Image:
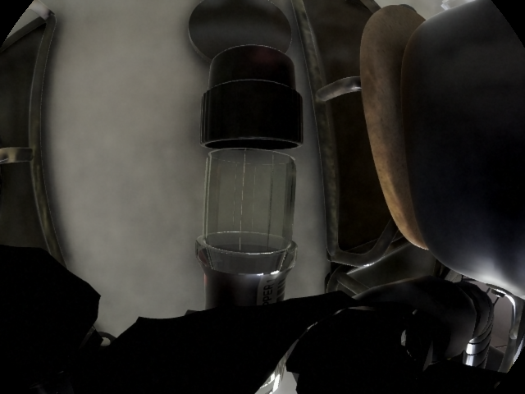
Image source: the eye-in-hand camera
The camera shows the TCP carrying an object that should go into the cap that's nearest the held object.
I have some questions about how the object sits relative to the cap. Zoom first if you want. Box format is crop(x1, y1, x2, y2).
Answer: crop(120, 80, 340, 300)
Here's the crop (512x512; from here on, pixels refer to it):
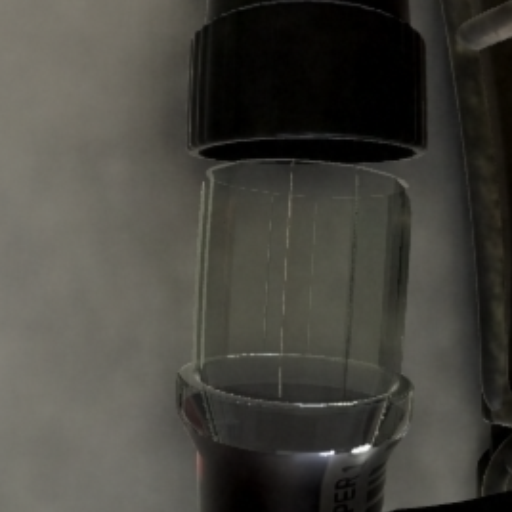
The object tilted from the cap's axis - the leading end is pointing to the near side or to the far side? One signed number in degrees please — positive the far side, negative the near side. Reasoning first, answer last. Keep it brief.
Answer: If it were straight, the object would be seen about 87° from end-on
It's seen about 80° from end-on
Its tail end leans 87 - 80 = 7° to the near side, so its leading end points to the far side
Answer: 7
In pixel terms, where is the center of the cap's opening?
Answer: (306, 153)
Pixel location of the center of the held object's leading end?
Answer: (307, 181)
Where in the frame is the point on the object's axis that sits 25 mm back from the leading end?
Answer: (298, 320)
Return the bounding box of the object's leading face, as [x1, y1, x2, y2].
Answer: [205, 158, 408, 196]
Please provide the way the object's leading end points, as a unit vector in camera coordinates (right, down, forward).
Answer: [0.06, -1.00, -0.01]
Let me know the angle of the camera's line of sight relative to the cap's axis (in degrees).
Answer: 83
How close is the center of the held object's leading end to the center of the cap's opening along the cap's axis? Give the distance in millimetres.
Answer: 5.0 mm
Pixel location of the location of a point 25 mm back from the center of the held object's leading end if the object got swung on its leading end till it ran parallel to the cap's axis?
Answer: (307, 317)
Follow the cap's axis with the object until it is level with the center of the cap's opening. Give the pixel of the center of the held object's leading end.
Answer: (307, 153)
